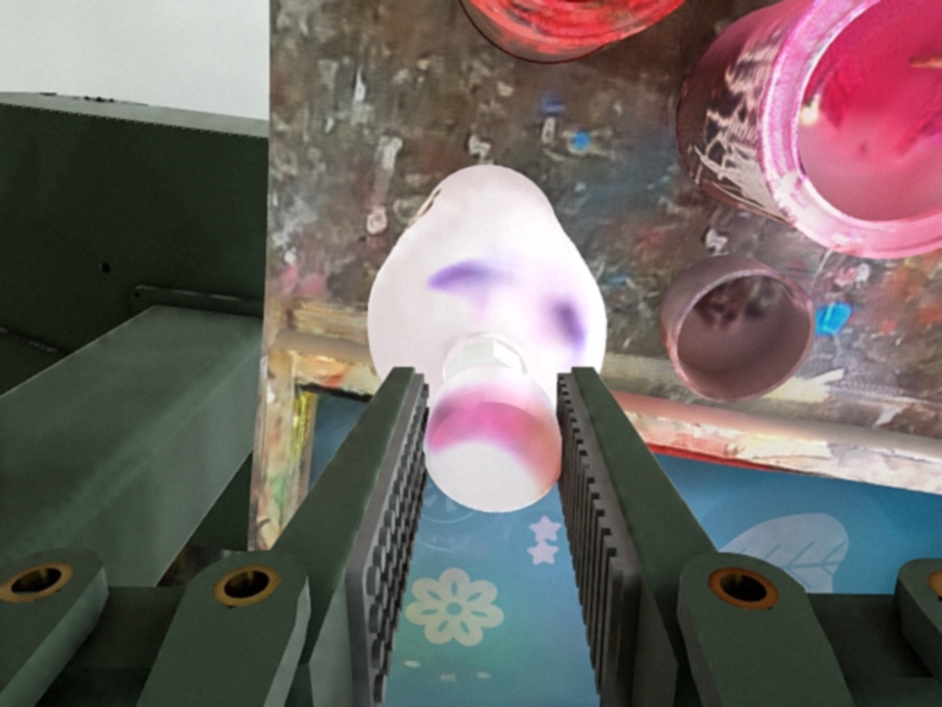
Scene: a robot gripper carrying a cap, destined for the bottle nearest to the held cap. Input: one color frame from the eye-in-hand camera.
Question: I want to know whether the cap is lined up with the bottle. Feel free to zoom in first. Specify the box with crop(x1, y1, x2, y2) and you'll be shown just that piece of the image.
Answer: crop(340, 210, 670, 540)
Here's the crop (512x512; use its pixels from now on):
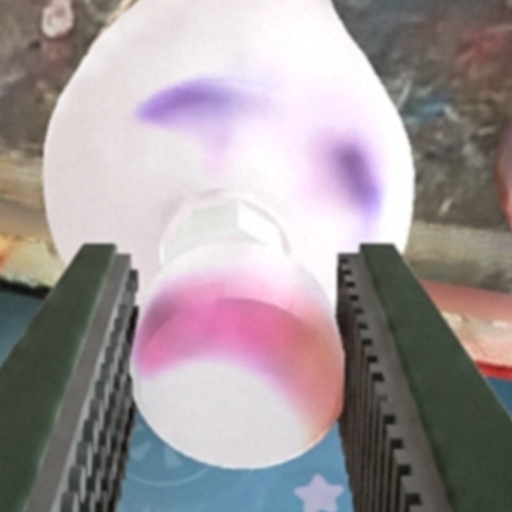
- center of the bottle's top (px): x=224, y=285
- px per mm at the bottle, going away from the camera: 5.2
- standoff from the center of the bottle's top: 34.1 mm
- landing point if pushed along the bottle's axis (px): x=239, y=238
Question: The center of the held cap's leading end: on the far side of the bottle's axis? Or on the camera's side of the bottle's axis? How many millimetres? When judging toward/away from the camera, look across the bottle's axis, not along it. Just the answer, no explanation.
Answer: 9.0 mm to the camera's side
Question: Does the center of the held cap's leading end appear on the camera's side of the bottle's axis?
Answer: yes
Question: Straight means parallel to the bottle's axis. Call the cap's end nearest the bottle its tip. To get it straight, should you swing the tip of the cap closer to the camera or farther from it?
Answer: closer
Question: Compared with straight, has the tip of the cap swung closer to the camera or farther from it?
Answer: farther
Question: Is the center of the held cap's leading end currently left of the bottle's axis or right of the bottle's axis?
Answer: right
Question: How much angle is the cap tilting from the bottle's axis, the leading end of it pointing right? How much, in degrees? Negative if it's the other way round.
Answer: -1
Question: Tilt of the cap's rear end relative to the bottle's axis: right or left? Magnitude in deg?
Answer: 1° right
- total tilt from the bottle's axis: 2°
